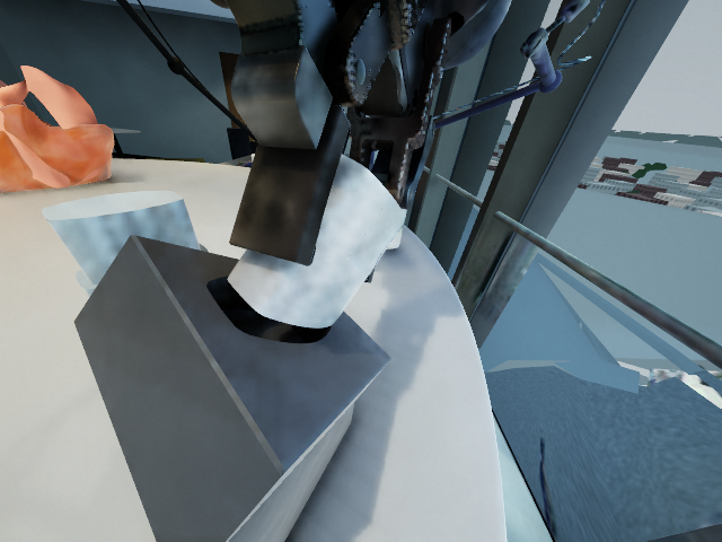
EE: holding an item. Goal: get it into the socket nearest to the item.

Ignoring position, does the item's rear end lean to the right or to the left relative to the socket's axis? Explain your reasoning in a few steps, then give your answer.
Leading end at [293, 300]
30 mm back along its center line: [342, 229]
If it were straight, that would be at [346, 232]
The difference has a component of 4.9 px to the left
At about 3.0 px/mm, that's 4.9 / 3.0 = 1.6 mm
Its rear end leans asin(1.6 / 30) = 3° that way, so its leading end points to the right
=> left
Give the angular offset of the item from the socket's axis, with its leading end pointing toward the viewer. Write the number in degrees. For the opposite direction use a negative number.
2
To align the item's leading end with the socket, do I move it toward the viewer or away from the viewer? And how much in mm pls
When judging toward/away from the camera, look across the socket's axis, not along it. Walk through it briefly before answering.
Leading end at [293, 300], socket at [283, 306]
Gap along the axis ≈ 3.0 mm
Pushed straight in, it lands at [287, 306]
Its miss has a component of 2.1 px away from the viewer
Scale that way ≈ 1.23 px/mm
Offset = 2.1 / 1.23 = 1.7 mm
=> toward, 1.7 mm
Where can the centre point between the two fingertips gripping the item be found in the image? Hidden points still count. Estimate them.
[317, 274]
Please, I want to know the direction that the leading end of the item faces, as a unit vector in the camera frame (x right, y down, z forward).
[-0.58, 0.81, 0.07]
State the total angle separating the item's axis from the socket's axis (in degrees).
4°
